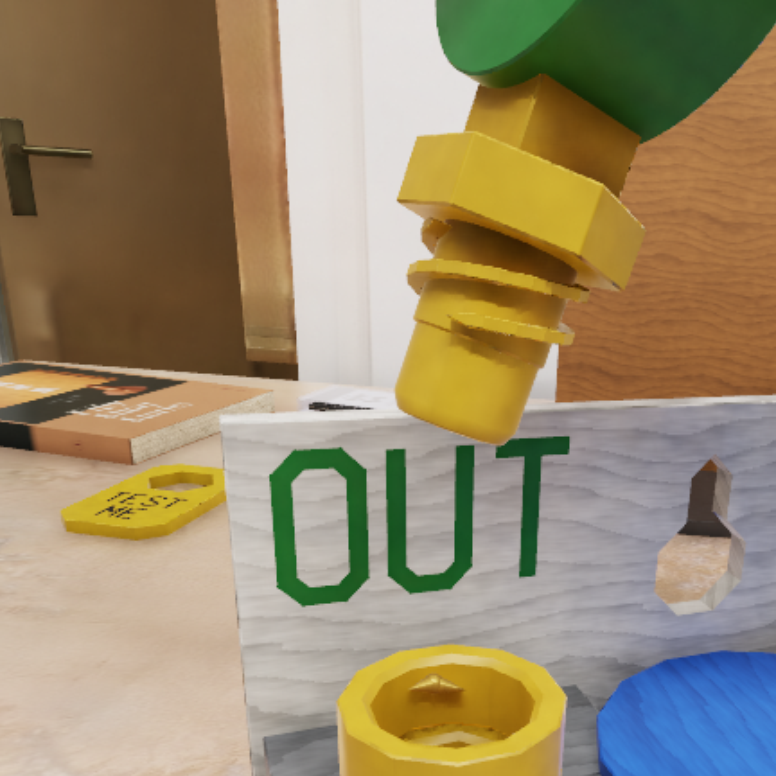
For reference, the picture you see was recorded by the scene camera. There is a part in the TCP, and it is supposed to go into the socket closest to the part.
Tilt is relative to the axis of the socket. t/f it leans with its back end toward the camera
false

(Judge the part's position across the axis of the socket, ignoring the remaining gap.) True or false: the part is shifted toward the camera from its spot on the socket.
False

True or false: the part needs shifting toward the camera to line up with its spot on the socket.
True

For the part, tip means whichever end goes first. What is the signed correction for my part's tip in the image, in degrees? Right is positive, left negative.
18.4°

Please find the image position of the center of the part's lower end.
(450,427)

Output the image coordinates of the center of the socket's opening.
(453,696)

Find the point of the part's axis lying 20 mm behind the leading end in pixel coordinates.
(507,261)

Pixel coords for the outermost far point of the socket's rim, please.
(454,656)

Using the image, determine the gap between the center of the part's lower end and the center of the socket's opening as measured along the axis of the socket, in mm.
35.4

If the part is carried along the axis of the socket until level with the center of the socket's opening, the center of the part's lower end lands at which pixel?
(447,688)

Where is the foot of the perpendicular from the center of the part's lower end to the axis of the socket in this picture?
(457,432)
